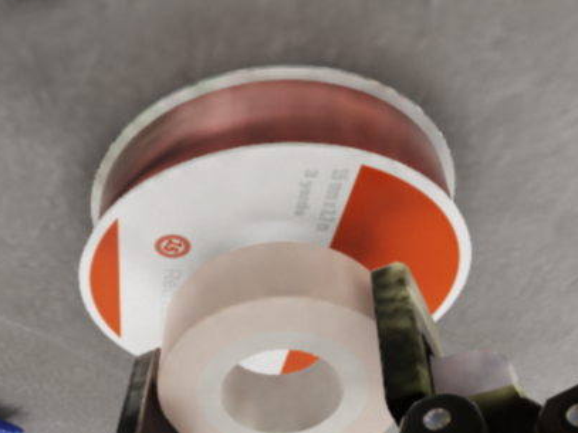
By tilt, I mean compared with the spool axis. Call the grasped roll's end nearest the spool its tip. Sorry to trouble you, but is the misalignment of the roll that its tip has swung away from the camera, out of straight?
Yes
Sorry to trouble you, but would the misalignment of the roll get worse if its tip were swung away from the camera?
Yes
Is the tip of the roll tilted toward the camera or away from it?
away
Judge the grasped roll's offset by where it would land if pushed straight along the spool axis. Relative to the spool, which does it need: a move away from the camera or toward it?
away
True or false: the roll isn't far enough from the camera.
True
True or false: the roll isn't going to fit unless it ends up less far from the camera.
False
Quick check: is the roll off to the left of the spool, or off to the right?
It's off to the right.
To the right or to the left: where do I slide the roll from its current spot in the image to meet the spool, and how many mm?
To the left, 0.9 mm
